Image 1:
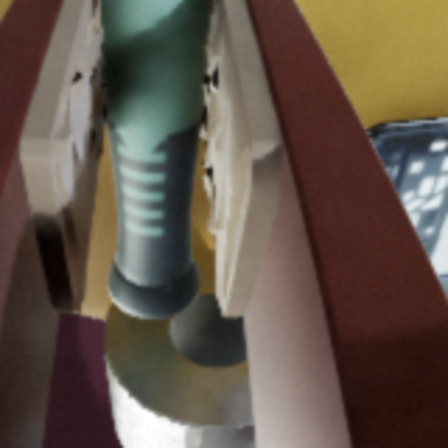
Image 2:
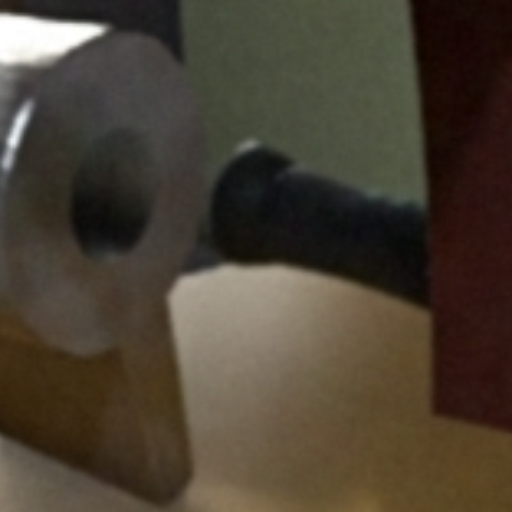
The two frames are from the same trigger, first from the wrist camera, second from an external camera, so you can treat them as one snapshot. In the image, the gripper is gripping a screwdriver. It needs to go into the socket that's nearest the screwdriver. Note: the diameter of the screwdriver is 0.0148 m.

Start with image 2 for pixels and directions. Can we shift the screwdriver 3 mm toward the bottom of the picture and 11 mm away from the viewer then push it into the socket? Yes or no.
No. That move goes the wrong way. Tilt the screwdriver's tail end 3° toward the top of the picture, pivoting on its leading end. Shift the screwdriver 3 mm toward the bottom of the picture and 11 mm toward the viewer. Then guide it straight in.
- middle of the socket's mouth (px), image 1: [216, 329]
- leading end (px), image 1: [153, 291]
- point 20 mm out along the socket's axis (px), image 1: [227, 258]
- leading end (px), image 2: [230, 199]
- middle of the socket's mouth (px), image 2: [115, 196]
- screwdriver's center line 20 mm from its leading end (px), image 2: [372, 240]
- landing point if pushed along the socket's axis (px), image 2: [169, 186]
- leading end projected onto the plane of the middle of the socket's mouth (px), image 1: [153, 322]
